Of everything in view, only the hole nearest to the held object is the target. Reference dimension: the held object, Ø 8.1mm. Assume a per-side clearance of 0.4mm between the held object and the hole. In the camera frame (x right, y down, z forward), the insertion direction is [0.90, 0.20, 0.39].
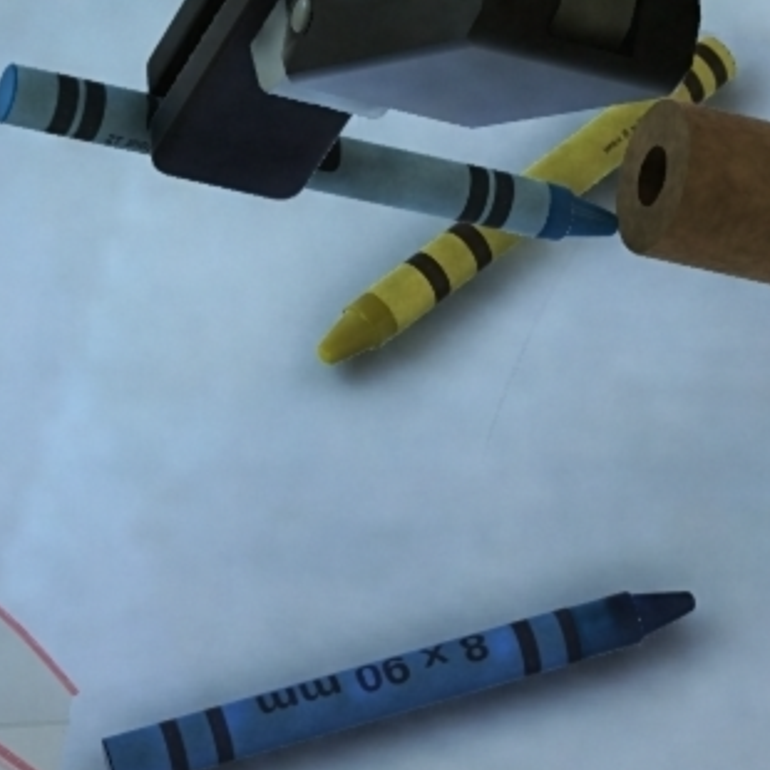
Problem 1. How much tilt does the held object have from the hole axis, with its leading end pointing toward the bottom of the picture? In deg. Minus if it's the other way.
0

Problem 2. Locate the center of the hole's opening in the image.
[652, 175]

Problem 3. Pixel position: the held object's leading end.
[617, 226]

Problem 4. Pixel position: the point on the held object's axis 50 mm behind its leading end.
[289, 154]

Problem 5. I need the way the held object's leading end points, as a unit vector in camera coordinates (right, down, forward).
[0.90, 0.20, 0.40]

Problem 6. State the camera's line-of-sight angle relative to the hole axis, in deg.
65°

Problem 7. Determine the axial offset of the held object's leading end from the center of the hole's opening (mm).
3 mm

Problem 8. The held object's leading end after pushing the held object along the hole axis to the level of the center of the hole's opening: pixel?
[635, 230]

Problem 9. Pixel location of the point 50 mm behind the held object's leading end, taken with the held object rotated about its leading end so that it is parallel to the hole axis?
[289, 152]

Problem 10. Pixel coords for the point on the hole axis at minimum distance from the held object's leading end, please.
[634, 171]

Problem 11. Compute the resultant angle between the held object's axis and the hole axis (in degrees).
1°
